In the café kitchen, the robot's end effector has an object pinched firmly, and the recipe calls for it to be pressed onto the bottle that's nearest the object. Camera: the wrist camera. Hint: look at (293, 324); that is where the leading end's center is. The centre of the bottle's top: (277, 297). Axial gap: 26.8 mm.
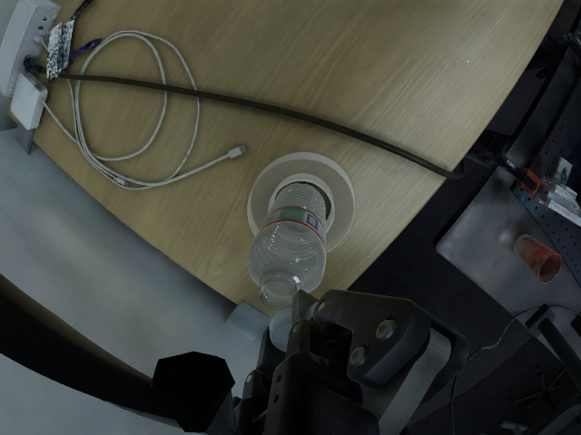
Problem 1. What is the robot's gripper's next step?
Tilt the object's rear end 7 degrees to the left and 8 degrees away from the viewer, pivoting on its leading end. Shift the object 12.8 mm to the left and 3.4 mm away from the viewer. Then slide it straight on.
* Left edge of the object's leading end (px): (268, 321)
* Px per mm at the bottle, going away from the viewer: 1.2
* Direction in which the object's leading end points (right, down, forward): [-0.03, -0.25, 0.97]
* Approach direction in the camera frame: [0.11, -0.36, 0.93]
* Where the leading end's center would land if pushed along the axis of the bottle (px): (297, 297)
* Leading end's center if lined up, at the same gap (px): (271, 324)
